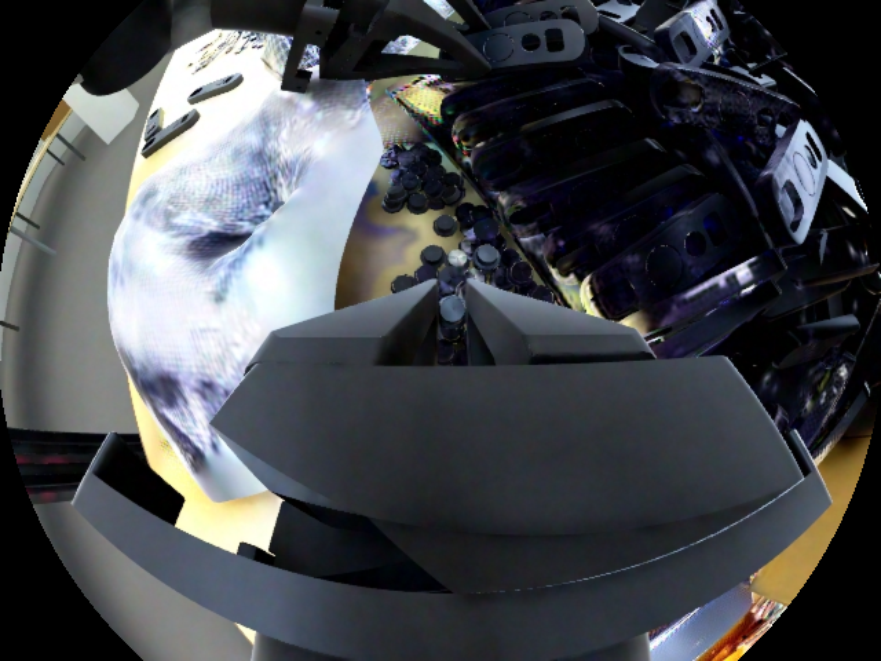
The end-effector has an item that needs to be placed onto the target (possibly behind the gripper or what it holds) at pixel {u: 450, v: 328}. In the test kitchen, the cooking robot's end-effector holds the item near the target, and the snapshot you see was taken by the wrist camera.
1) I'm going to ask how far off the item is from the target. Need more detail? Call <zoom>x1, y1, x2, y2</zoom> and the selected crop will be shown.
<zoom>360, 250, 500, 390</zoom>
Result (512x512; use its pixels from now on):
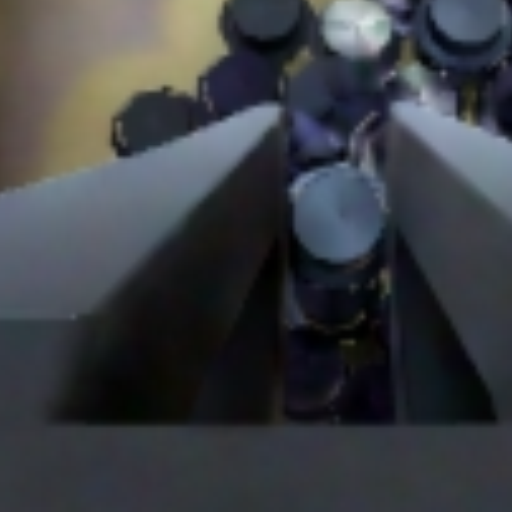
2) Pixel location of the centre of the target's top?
[332, 285]
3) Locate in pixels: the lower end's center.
[337, 229]
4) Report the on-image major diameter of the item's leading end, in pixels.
127
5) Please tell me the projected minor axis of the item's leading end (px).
120
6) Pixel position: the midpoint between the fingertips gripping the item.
[337, 163]
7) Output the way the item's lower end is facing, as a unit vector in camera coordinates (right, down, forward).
[0.03, 0.19, 0.98]
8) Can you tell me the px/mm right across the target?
8.4
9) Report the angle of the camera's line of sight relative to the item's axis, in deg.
14
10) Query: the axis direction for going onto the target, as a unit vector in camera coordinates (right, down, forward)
[0.02, 0.23, 0.97]
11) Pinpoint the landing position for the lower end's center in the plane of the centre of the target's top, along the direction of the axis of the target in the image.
[334, 273]
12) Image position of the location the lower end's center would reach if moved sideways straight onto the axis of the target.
[334, 243]
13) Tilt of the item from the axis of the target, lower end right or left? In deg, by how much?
Hard to tell from this view: somewhere between 12° left and 16° right. A closer look or another angle would help.
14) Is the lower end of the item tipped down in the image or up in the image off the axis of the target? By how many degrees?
Unclear from this view: probably between 11° up and 17° down. A closer look or another angle would help.
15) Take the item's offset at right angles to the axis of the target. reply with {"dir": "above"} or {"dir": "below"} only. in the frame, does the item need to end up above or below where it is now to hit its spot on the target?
{"dir": "below"}
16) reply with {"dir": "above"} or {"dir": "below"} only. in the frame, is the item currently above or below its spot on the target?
{"dir": "above"}
